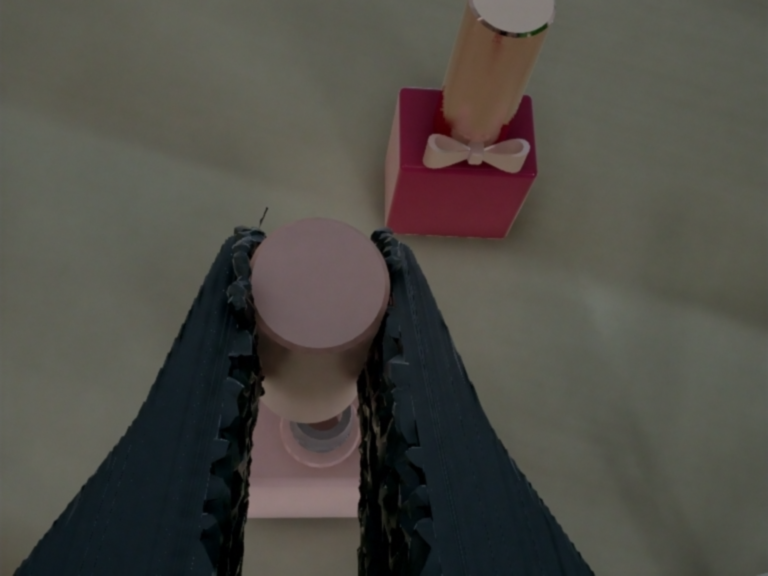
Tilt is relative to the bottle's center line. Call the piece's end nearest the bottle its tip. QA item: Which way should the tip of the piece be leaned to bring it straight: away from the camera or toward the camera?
The tip should be leaned 6° toward the camera.

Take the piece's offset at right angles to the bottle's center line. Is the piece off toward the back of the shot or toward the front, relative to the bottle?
Toward the back

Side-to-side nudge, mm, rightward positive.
3.2 mm
